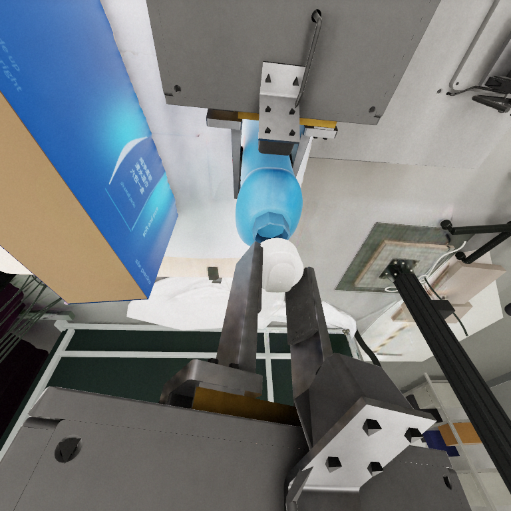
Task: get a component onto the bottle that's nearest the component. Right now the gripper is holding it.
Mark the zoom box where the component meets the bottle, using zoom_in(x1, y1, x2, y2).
zoom_in(210, 220, 340, 350)
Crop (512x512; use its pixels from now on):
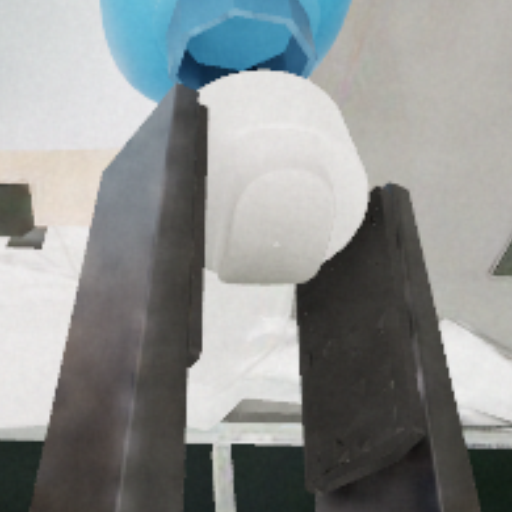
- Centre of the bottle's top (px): [242, 67]
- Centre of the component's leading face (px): [254, 148]
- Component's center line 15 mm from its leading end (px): [267, 204]
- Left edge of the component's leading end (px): [164, 163]
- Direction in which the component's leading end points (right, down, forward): [-0.07, -0.58, 0.81]
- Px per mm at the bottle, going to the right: 5.6
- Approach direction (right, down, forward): [-0.03, -0.71, 0.70]
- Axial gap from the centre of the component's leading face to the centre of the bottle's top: 14.8 mm
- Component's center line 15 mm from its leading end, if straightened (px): [263, 216]
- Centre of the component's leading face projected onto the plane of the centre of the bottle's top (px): [247, 90]
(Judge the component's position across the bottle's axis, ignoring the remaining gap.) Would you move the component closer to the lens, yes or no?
Yes
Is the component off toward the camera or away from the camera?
away from the camera
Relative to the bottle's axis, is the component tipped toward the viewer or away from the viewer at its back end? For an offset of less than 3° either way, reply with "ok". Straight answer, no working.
Toward
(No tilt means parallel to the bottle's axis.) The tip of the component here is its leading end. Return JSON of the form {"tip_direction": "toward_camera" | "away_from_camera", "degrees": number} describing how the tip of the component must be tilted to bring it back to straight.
{"tip_direction": "toward_camera", "degrees": 10}
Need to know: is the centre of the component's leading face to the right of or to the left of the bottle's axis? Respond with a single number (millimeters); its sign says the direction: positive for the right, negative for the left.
0.4
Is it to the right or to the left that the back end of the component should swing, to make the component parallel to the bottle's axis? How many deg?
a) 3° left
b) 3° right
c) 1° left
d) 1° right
a
